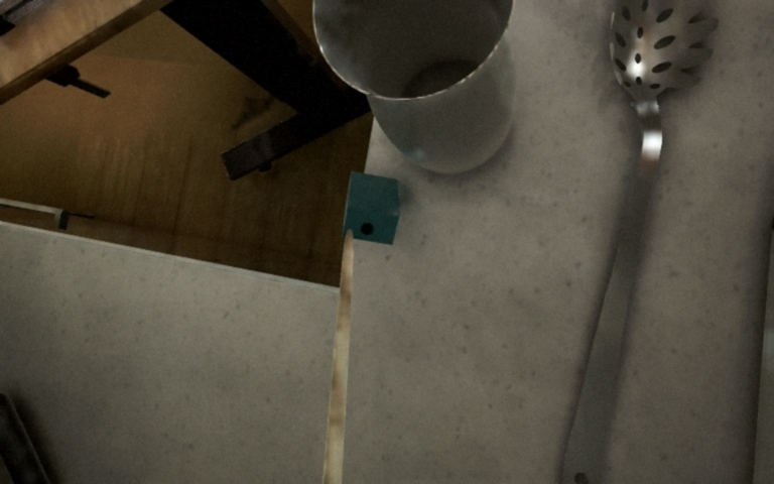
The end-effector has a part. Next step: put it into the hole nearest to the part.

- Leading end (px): [349, 230]
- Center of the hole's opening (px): [367, 228]
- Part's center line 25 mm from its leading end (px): [347, 255]
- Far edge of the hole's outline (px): [366, 234]
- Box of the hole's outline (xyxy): [360, 222, 374, 234]
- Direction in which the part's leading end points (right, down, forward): [-0.02, -0.54, 0.84]
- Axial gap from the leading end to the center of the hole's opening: 7 mm
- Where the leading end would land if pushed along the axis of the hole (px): [350, 224]
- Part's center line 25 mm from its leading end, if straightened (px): [347, 255]

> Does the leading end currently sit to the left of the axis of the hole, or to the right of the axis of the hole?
Left

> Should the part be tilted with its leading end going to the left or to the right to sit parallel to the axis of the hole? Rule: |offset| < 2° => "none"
none

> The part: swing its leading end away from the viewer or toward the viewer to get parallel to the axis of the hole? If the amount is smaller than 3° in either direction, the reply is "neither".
neither

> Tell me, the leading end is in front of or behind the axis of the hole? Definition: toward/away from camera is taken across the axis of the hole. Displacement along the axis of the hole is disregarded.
In front

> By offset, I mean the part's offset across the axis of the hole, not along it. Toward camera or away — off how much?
3 mm toward the camera.
